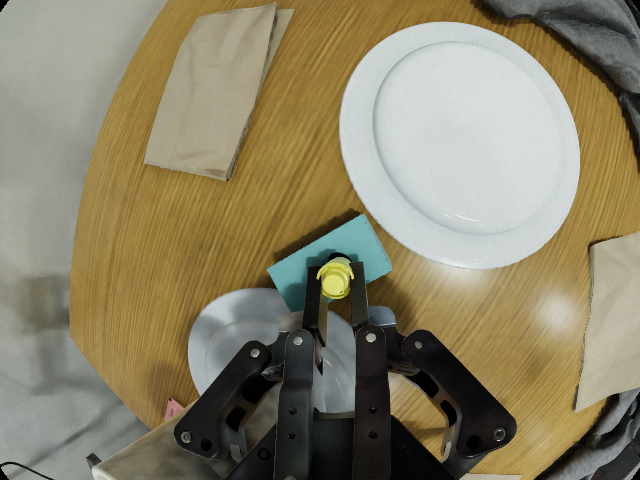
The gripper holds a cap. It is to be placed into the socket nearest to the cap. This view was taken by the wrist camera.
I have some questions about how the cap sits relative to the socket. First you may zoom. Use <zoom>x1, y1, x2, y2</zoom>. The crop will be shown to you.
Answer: <zoom>290, 210, 390, 310</zoom>
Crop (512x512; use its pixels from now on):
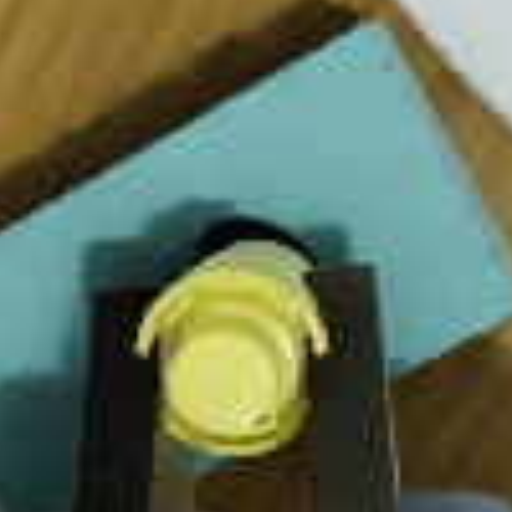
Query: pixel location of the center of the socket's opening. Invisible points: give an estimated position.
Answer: [243, 300]
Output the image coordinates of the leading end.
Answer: [258, 309]
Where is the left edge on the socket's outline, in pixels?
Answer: [160, 296]
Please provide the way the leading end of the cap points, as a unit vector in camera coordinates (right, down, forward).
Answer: [0.20, -0.14, 0.97]
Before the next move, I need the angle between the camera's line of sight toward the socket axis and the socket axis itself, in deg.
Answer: 15°
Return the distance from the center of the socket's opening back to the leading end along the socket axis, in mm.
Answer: 2.8 mm
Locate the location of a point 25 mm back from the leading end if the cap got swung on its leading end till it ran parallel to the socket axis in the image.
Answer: [214, 364]
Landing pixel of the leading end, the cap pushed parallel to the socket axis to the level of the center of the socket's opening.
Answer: [263, 304]
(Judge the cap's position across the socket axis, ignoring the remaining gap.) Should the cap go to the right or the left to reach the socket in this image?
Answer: The left
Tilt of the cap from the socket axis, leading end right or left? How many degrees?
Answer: left, 2°
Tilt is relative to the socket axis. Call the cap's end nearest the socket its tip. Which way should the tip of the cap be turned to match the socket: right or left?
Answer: Right
